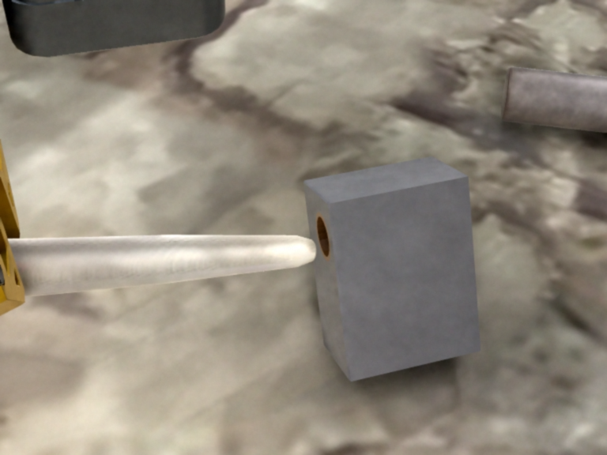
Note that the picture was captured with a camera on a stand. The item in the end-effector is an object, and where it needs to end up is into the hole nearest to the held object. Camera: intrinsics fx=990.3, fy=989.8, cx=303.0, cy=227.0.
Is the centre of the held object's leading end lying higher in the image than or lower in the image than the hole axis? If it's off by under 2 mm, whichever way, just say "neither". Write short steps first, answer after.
Leading end at [313, 250], hole at [323, 236]
Gap along the axis ≈ 4.8 mm
Pushed straight in, it lands at [329, 246]
Its miss has a component of 11.4 px down in the image
Scale that way ≈ 3.39 px/mm
Offset = 11.4 / 3.39 = 3.4 mm
Answer: Lower

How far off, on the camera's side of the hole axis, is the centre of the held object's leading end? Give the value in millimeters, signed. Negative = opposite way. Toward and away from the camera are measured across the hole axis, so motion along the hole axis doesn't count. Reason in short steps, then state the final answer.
Leading end at [313, 250], hole at [323, 236]
Gap along the axis ≈ 4.8 mm
Pushed straight in, it lands at [329, 246]
Its miss has a component of 4.3 px towards the camera
Scale that way ≈ 0.77 px/mm
Offset = 4.3 / 0.77 = 5.6 mm
Answer: 5.6

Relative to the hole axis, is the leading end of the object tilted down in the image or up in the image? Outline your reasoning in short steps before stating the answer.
Leading end at [313, 250]
50 mm back along its center line: [141, 259]
If it were straight, that would be at [143, 285]
The difference has a component of 25.7 px up in the image
At about 3.6 px/mm, that's 25.7 / 3.6 = 7.1 mm
Its tail end leans asin(7.1 / 50) = 8° that way, so its leading end points down in the image
Answer: Down

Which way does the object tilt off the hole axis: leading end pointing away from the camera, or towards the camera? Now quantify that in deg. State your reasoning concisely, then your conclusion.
If it were straight, the object would be seen about 78° from end-on
It's seen about 71° from end-on
Its tail end leans 78 - 71 = 7° towards the camera, so its leading end points away from the camera
Answer: Away, 7 deg
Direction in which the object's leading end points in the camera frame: [0.95, -0.04, 0.31]
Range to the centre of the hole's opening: 29.5 cm
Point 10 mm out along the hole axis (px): [290, 243]
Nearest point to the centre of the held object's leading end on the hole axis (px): [307, 239]
